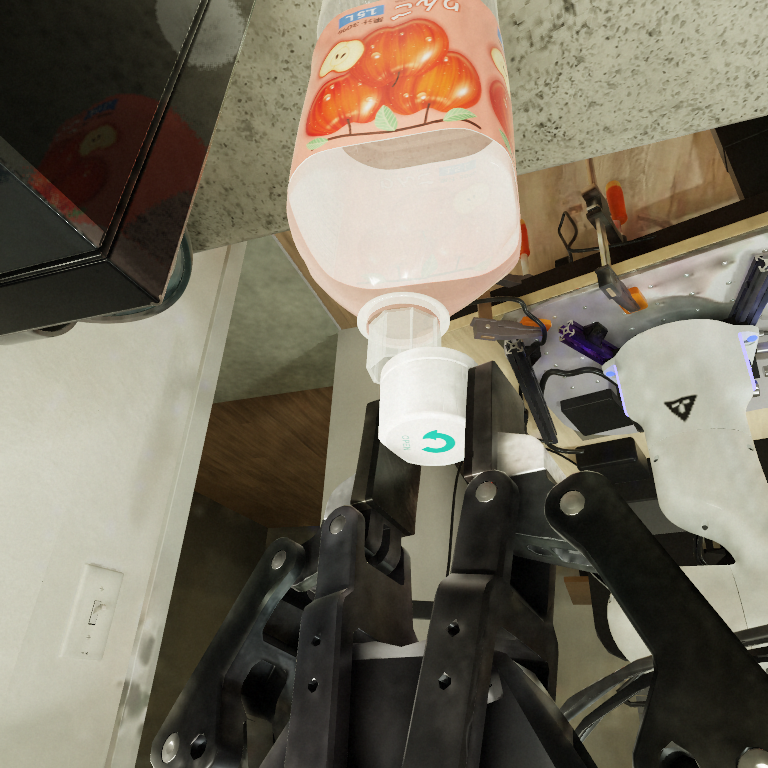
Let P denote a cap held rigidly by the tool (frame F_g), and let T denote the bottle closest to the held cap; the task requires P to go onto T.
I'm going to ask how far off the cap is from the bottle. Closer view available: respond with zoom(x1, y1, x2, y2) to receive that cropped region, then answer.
zoom(280, 240, 540, 500)
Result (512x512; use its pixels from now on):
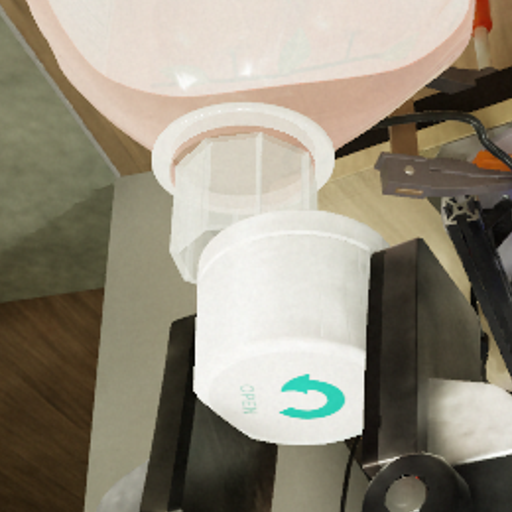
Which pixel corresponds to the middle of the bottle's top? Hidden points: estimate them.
[245, 260]
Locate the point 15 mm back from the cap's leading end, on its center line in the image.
[295, 352]
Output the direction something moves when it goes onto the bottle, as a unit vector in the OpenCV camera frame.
[0.04, -0.87, 0.49]
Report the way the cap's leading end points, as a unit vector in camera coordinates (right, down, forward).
[0.06, -0.80, 0.59]
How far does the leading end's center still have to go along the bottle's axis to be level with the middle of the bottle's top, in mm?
8.1 mm
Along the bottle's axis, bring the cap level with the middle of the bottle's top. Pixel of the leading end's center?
[297, 227]
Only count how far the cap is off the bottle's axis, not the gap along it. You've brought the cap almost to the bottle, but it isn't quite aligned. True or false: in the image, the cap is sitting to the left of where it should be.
False
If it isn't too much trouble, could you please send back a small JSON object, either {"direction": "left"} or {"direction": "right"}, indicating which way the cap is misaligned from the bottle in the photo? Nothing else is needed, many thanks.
{"direction": "right"}
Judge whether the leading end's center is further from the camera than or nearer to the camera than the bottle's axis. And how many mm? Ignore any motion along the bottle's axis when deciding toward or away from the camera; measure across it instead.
10.7 mm nearer
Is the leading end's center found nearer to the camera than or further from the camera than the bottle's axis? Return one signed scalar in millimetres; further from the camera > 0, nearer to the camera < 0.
-10.7
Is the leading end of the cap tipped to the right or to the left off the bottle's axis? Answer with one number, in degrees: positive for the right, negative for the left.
1
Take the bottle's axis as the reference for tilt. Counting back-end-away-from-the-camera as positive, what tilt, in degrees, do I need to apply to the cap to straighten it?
7 degrees
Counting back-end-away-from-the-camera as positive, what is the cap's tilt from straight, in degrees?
-7 degrees
